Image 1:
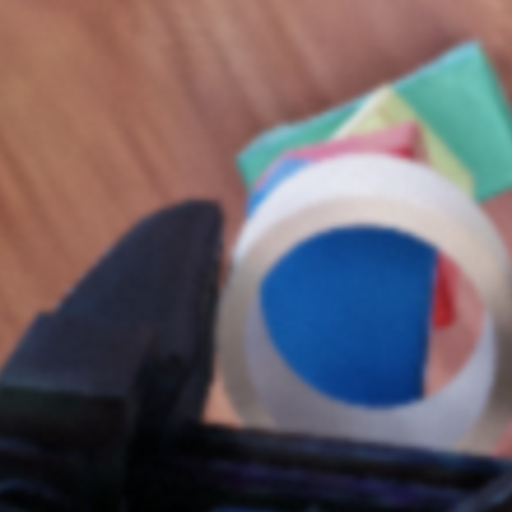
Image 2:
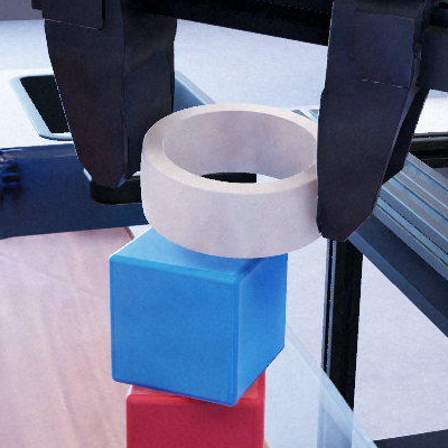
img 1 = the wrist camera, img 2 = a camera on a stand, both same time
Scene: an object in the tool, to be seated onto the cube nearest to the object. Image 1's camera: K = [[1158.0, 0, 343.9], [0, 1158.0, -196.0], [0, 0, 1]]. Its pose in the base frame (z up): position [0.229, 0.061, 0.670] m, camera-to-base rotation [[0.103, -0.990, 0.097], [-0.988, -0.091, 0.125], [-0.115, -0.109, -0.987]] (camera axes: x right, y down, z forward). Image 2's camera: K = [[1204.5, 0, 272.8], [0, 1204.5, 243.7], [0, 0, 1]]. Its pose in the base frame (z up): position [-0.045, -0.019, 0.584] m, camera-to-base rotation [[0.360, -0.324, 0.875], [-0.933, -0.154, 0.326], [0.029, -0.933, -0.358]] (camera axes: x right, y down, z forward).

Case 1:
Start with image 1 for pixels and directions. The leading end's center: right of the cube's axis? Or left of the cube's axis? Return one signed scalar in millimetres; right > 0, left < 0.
4.7
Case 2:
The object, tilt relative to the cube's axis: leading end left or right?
Left
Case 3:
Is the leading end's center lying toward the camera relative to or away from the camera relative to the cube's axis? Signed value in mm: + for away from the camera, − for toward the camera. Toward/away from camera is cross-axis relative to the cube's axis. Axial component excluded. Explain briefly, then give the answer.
Image 1: leading end at (372, 295), cube at (332, 311)
Image 2: leading end at (238, 208), cube at (201, 241)
Let g be the gap along the axis, d the offset away from image 1's camera, and s the offset to the right in image 1
s ≈ 4.7 mm
In image 1 it looks -4.2 mm out along the axis: 0.32 g + 0.95 d - 0.04 s = -4.2
In image 2 it looks 7.0 mm out along the axis: 0.93 g - 0.28 d - 0.22 s = 7.0
Solving: g = 6.7 mm, d = -6.5 mm
So: -6.5
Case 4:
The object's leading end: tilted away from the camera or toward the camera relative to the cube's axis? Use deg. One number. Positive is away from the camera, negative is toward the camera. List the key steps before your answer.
Leading end at (372, 295)
10 mm back along its center line: (370, 330)
If it were straight, that would be at (366, 318)
The difference has a component of 9.6 px away from the camera
At about 7.7 px/mm, that's 9.6 / 7.7 = 1.2 mm
Its rear end leans asin(1.2 / 10) = 7° that way, so its leading end points toward the camera
So: -7
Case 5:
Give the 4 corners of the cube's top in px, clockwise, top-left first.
(248, 192), (440, 218), (420, 435), (225, 404)
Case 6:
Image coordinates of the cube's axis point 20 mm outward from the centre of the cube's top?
(313, 360)
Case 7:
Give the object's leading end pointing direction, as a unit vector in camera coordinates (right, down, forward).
[0.05, -0.04, 1.00]
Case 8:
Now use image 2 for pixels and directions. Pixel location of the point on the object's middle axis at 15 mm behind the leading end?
(240, 144)
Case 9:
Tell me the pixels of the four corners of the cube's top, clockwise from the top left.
(105, 254), (170, 209), (291, 229), (236, 278)
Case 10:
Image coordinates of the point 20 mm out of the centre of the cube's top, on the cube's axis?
(202, 150)
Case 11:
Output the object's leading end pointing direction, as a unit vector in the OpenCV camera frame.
[-0.05, 0.86, 0.51]
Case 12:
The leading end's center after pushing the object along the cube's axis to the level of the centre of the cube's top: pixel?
(237, 238)
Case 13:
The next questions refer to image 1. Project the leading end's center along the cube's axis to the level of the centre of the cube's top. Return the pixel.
(376, 281)
